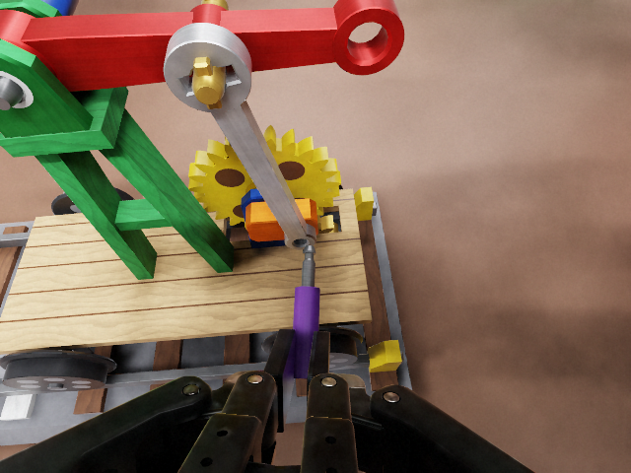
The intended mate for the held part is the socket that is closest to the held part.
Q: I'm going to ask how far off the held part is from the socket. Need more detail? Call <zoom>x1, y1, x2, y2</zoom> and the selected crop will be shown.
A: <zoom>240, 210, 350, 320</zoom>
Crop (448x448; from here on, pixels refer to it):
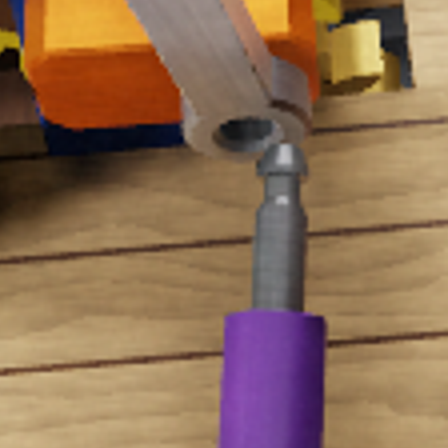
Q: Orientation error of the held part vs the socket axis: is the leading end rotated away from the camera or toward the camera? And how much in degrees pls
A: toward, 11°
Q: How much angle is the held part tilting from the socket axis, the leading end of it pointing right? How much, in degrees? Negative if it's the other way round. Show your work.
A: Leading end at [284, 148]
30 mm back along its center line: [272, 412]
If it were straight, that would be at [302, 400]
The difference has a component of 30.7 px left
At about 9.35 px/mm, that's 30.7 / 9.35 = 3.3 mm
Its back end leans asin(3.3 / 30) = 6° that way, so its leading end points right
Final answer: 6
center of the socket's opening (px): [247, 134]
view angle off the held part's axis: 73°
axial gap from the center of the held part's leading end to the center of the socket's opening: 2.1 mm
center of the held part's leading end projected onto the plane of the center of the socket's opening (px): [283, 132]
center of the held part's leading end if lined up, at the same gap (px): [248, 151]
